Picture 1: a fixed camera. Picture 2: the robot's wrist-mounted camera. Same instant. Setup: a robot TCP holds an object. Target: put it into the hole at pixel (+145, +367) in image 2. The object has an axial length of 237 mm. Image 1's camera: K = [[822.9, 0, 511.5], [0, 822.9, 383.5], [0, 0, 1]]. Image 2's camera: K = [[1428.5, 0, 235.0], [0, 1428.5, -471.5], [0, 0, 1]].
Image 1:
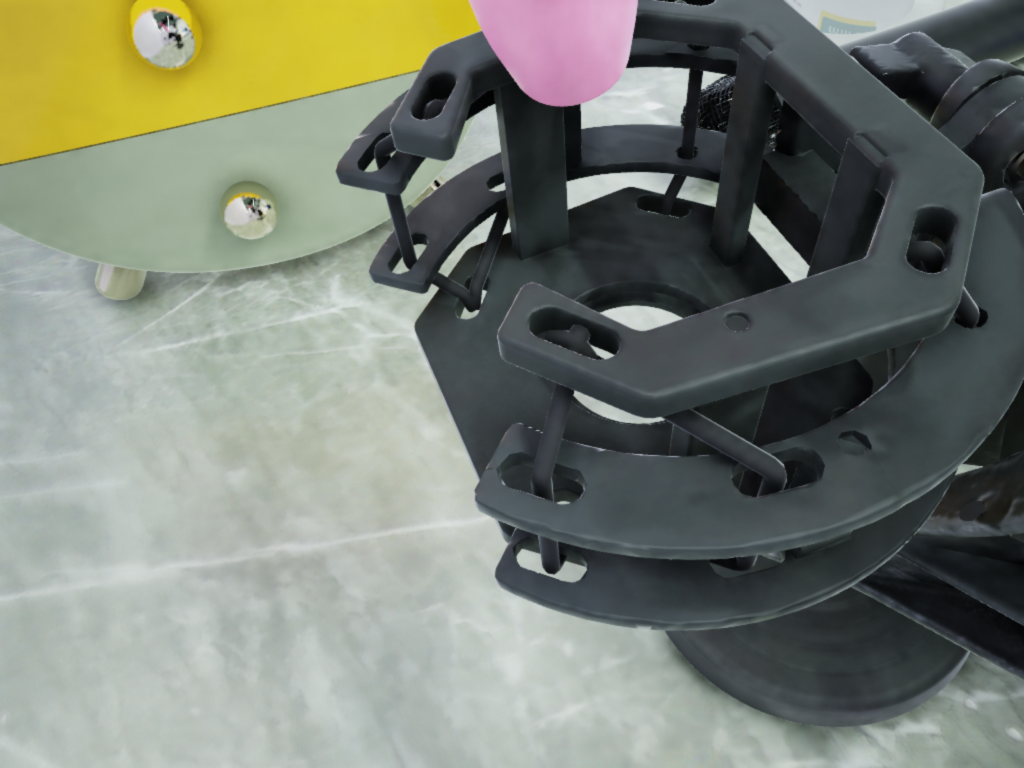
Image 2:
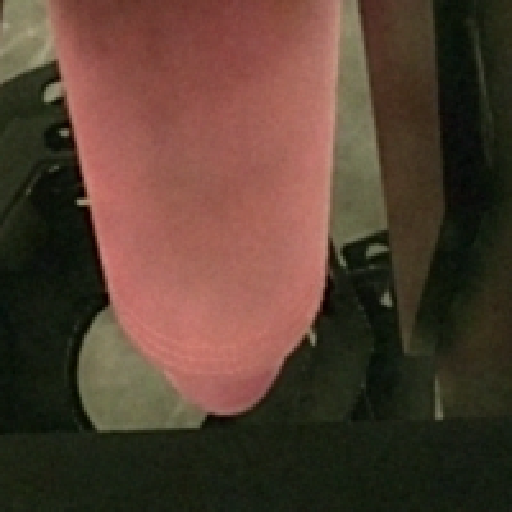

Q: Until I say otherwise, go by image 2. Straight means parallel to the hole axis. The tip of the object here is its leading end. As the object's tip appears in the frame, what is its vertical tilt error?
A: Tip tilted down
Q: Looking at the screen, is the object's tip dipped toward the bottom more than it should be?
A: Yes
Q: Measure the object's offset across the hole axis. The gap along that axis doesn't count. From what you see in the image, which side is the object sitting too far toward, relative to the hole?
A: The right
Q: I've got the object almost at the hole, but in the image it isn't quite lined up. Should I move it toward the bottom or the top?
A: top
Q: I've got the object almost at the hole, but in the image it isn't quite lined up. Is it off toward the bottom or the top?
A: bottom
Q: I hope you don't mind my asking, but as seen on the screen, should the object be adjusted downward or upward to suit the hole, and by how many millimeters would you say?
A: Upward, 4.7 mm
